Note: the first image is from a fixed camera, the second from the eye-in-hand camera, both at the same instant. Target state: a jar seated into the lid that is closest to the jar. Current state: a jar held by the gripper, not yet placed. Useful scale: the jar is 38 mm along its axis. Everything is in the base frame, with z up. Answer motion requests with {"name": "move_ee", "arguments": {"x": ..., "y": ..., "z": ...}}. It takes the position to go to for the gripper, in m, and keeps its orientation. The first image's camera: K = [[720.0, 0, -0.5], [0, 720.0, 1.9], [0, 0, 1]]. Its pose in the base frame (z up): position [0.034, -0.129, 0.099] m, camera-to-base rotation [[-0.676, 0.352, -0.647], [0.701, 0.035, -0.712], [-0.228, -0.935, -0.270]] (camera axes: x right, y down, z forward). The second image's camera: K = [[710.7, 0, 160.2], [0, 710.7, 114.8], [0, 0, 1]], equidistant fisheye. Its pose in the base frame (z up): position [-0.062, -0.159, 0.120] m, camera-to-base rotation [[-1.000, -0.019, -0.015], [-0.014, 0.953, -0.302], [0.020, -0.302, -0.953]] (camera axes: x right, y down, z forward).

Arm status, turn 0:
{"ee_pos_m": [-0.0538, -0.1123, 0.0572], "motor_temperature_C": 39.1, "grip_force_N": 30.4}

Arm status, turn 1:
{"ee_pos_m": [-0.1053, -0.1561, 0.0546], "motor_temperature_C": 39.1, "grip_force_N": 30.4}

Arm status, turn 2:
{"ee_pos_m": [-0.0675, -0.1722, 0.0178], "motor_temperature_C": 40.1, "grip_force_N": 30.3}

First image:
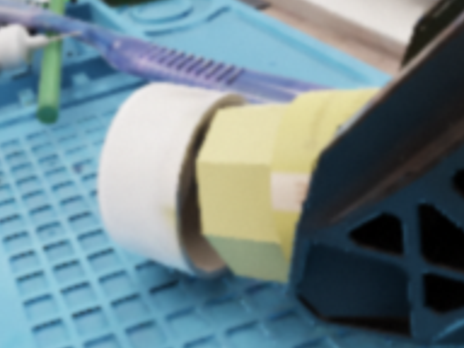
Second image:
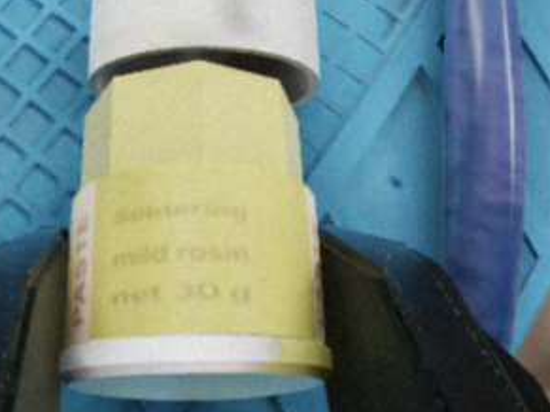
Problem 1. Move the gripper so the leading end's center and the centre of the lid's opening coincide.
{"name": "move_ee", "arguments": {"x": -0.0694, "y": -0.1774, "z": 0.0155}}
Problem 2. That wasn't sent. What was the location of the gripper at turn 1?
[-0.1053, -0.1561, 0.0546]
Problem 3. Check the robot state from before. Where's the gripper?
[-0.0675, -0.1722, 0.0178]
